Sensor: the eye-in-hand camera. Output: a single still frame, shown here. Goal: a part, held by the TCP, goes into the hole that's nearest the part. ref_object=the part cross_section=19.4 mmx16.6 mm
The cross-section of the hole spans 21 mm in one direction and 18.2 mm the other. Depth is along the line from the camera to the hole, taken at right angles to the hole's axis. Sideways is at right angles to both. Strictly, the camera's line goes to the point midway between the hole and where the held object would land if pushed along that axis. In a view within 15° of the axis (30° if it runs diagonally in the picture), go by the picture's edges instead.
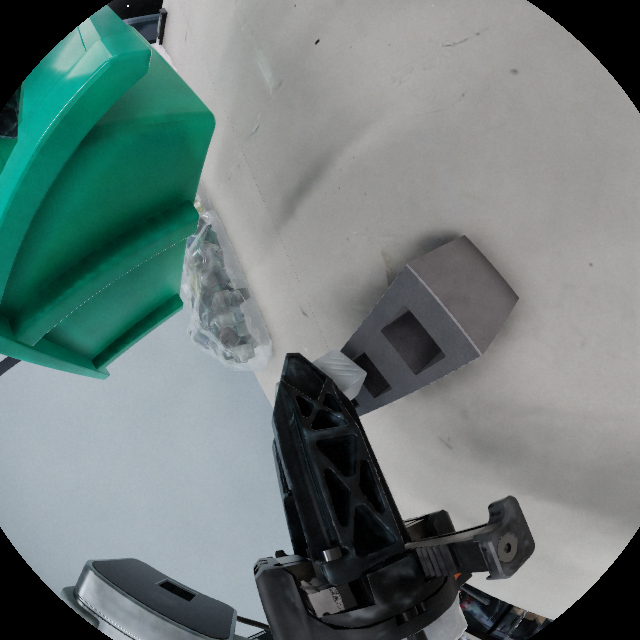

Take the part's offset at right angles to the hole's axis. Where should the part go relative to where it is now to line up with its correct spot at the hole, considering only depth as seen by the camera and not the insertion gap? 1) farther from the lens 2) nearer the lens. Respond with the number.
2

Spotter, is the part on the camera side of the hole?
No
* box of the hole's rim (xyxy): [347, 349, 392, 398]

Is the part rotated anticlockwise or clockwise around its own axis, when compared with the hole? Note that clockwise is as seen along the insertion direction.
anticlockwise

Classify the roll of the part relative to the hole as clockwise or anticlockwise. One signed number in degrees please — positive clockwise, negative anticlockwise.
-20
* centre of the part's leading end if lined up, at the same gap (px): (362,380)
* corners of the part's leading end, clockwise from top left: (335,346), (368,372), (358,395), (329,370)

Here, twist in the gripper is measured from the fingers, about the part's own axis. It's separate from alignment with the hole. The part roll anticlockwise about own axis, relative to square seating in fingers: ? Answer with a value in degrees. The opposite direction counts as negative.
+6
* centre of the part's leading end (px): (347,371)
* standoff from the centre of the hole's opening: 4 mm
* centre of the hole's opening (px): (368,375)
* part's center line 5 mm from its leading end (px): (340,376)
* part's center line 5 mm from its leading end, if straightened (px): (339,377)

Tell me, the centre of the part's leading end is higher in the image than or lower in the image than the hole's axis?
higher

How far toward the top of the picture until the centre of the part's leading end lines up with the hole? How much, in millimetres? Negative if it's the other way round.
-7
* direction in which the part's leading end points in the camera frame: [0.70, -0.34, 0.62]

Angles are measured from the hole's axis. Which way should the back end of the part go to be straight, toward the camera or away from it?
Away from the camera, by 11°.
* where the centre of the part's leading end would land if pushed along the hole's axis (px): (353,367)
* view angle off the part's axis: 52°
